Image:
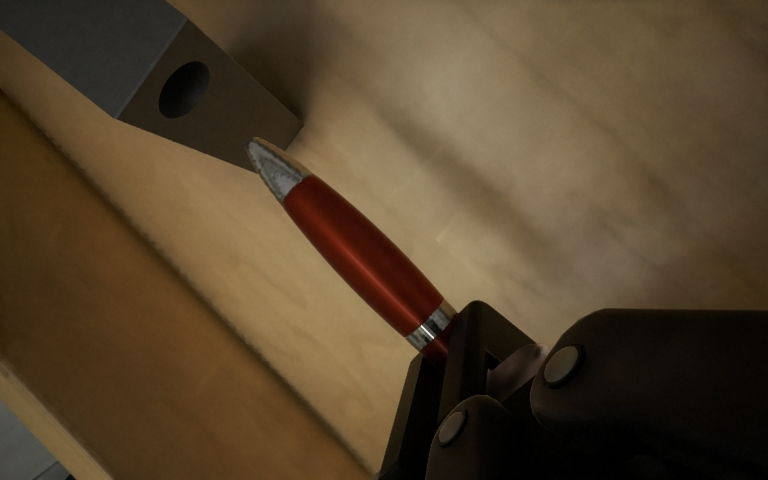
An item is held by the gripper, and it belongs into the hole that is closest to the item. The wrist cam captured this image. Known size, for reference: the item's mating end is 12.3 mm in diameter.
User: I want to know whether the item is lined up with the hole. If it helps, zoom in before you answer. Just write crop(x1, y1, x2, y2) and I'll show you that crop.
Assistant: crop(10, 0, 450, 440)
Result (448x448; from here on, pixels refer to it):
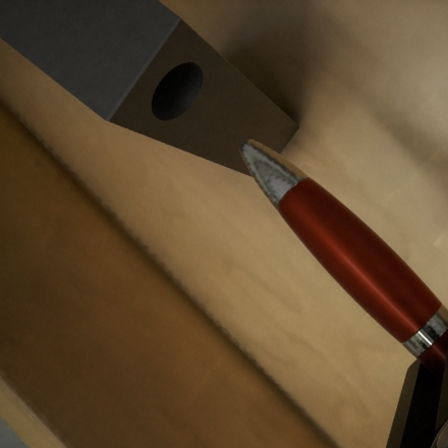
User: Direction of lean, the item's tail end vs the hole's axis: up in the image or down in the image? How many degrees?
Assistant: 8° down
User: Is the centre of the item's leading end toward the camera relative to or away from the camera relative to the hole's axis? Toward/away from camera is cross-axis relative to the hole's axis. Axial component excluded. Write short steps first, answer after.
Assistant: Leading end at [245, 144], hole at [178, 92]
Gap along the axis ≈ 21.5 mm
Pushed straight in, it lands at [169, 86]
Its miss has a component of 11.0 px toward the camera
Scale that way ≈ 2.65 px/mm
Offset = 11.0 / 2.65 = 4.2 mm
Answer: Toward
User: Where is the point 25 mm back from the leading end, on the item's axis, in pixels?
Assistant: [326, 228]
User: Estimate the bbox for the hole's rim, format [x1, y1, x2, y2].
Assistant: [151, 62, 203, 120]
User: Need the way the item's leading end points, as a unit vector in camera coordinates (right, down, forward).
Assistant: [-0.70, -0.71, 0.08]
